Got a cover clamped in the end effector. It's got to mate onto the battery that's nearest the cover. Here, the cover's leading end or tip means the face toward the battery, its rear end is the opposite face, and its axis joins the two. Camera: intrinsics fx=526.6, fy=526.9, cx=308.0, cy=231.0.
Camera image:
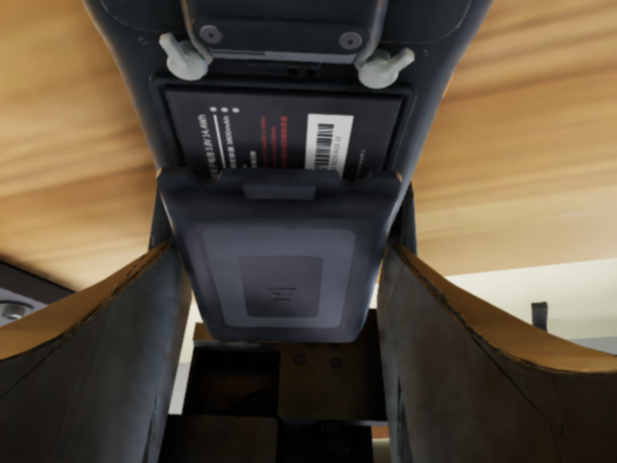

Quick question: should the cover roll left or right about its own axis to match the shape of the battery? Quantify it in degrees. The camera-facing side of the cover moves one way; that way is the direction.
Right, 1°

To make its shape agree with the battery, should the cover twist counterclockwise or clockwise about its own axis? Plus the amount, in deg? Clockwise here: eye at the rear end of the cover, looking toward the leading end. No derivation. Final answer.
Clockwise, 1°

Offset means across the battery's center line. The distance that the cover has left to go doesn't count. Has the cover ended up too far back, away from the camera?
Yes

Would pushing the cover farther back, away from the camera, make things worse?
Yes

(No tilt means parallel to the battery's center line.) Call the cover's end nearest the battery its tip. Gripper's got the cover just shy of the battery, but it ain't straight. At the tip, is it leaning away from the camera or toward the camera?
Away

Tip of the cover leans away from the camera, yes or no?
Yes

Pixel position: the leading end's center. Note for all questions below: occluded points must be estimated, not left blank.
(282, 264)

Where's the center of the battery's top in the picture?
(284, 187)

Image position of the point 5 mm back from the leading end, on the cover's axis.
(282, 278)

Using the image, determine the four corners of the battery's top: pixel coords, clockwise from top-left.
(162, 92), (406, 103), (359, 245), (207, 240)

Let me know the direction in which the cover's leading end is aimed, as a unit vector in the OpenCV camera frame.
[0.00, -0.82, 0.57]

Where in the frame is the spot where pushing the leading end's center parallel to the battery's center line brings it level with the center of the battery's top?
(283, 234)
